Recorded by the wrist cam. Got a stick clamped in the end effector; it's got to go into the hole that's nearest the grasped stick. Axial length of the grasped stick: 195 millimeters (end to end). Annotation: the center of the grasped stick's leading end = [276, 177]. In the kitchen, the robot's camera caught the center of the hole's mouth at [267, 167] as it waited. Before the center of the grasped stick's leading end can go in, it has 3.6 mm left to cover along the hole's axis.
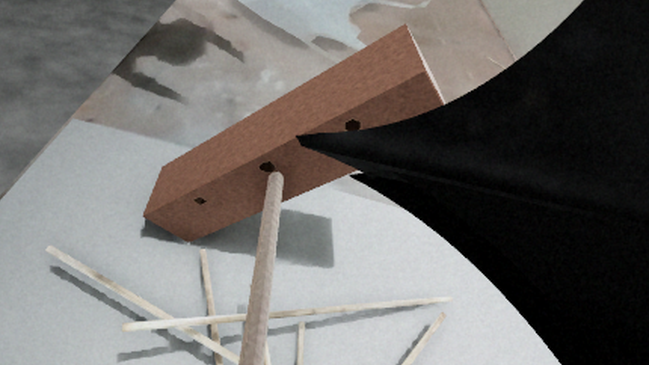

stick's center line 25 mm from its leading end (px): [270, 217]
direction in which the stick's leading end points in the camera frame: [0.03, -0.60, 0.80]
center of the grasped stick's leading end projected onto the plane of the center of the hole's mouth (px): [276, 171]
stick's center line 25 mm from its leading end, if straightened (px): [272, 223]

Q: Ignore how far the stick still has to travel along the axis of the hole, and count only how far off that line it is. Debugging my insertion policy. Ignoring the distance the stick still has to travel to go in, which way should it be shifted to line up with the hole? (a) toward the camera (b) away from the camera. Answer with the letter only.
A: a

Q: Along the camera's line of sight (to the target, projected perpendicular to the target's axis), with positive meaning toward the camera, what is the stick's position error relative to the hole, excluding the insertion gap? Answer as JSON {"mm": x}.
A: {"mm": -2}

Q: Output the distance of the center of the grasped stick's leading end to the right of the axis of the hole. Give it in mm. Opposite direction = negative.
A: 4

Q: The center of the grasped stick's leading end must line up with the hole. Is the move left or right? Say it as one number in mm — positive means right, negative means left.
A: -4

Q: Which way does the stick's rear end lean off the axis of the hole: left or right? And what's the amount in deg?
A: 2 deg left

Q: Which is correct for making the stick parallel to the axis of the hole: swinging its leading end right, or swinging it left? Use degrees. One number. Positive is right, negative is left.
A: -2

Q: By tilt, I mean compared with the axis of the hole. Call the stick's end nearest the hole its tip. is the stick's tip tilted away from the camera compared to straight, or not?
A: yes
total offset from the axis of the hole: 5 mm
